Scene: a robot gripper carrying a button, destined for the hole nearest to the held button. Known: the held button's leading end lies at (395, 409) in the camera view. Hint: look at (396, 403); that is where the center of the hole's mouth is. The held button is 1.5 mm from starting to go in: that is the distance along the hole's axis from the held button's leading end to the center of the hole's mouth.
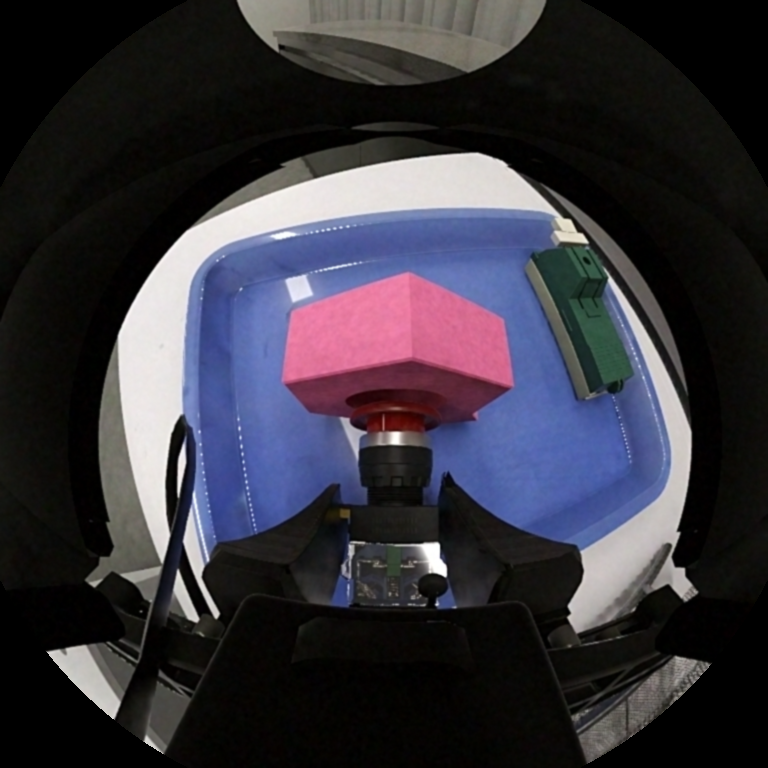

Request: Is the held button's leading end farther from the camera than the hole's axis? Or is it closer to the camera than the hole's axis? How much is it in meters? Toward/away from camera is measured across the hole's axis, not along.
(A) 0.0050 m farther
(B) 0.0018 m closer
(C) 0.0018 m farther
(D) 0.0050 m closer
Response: A
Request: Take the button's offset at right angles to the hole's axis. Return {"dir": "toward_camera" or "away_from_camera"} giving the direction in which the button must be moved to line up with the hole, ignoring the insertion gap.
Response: {"dir": "toward_camera"}
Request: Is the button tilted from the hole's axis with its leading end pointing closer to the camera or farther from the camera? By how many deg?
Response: Farther, 5 degrees
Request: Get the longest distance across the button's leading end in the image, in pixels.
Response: 76 px
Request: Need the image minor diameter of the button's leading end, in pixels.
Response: 23 px
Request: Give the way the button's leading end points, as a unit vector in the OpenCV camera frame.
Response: [0.02, -0.92, 0.39]
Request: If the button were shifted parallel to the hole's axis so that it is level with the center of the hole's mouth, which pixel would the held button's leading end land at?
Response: (395, 406)
